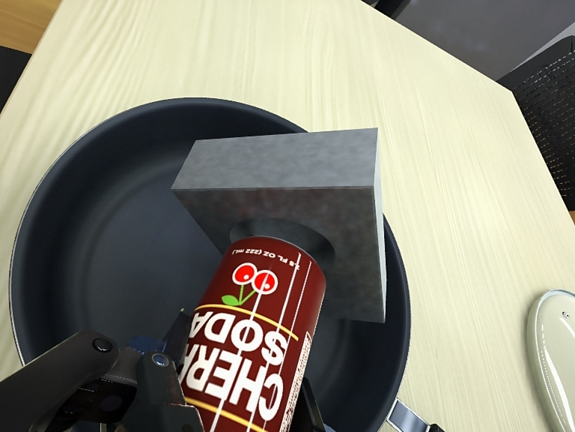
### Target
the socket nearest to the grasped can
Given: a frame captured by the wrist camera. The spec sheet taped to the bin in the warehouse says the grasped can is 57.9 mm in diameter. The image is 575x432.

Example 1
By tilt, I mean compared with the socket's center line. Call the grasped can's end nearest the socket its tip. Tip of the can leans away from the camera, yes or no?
Yes
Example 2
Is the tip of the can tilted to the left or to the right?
The tip is tilted to the right.
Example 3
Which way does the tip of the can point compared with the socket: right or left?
Right
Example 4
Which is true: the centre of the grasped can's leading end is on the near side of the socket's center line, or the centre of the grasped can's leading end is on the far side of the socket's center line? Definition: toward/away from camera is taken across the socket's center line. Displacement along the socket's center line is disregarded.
far side
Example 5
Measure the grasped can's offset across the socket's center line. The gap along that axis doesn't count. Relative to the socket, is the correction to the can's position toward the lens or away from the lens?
Toward the lens
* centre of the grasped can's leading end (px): (277, 265)
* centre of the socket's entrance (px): (281, 249)
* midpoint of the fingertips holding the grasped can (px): (235, 357)
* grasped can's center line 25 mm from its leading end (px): (261, 304)
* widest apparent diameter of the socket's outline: 108 px
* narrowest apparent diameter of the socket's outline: 52 px
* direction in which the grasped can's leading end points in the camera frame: [0.29, -0.71, 0.64]
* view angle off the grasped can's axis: 58 deg
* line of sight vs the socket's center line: 61 deg
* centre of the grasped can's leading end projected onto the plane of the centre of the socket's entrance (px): (280, 251)
